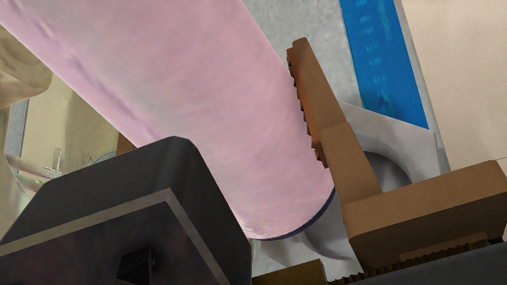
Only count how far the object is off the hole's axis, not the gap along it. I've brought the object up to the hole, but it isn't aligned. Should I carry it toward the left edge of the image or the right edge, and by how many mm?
The right edge, 20.3 mm
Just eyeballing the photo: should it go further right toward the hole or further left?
It should go further right.
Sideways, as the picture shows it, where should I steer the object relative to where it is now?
Further right
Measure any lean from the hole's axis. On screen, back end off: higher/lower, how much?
Higher, 9°
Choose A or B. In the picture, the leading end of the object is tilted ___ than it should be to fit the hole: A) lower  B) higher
A
